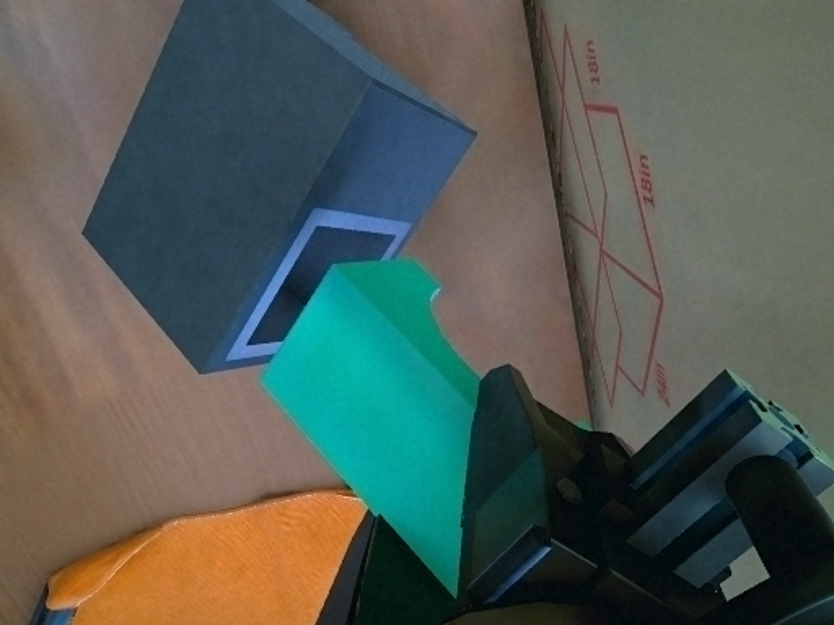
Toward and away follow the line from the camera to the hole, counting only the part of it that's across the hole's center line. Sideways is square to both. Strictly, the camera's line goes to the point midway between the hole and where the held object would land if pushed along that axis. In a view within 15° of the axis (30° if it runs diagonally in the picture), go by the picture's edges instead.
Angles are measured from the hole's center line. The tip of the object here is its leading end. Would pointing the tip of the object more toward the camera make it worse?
Yes

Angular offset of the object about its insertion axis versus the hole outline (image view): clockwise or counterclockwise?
counterclockwise

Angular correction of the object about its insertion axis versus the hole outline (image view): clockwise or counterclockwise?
clockwise

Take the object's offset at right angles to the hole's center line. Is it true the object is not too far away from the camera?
Yes

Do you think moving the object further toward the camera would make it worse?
Yes
